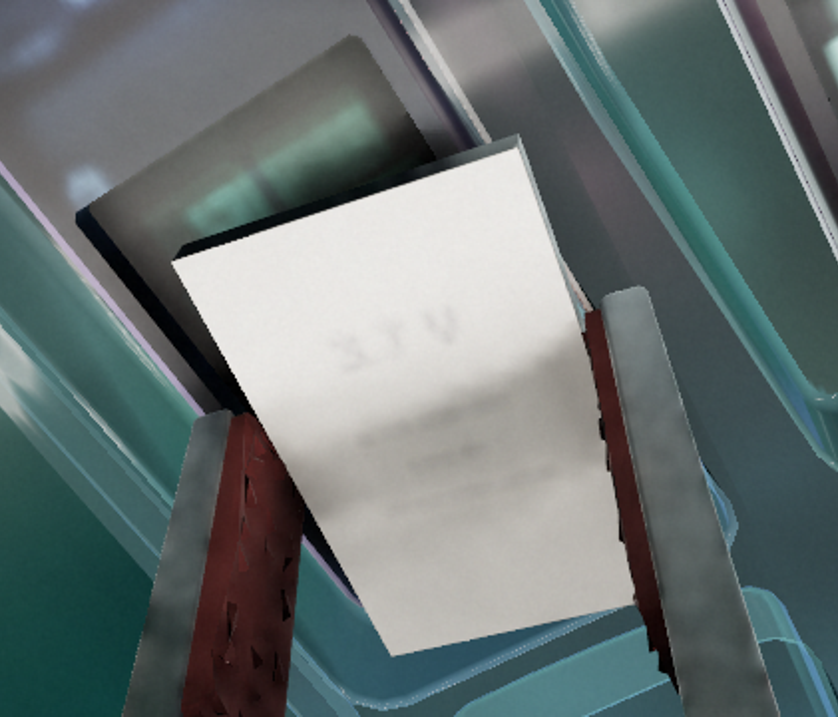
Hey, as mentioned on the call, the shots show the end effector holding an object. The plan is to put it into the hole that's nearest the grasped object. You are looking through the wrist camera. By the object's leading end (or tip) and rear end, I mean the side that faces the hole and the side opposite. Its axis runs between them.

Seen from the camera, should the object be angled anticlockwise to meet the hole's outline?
Yes

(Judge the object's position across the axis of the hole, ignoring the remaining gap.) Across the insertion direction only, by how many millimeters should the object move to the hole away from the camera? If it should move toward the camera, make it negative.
-5 mm

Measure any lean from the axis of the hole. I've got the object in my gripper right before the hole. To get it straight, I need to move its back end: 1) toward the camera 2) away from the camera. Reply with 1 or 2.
1

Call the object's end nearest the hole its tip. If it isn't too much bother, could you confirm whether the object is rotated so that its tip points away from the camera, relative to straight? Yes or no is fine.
No

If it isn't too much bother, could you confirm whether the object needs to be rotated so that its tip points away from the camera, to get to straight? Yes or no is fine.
Yes

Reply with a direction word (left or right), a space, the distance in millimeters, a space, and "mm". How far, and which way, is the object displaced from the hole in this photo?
right 12 mm

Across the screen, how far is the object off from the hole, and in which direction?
12 mm to the right
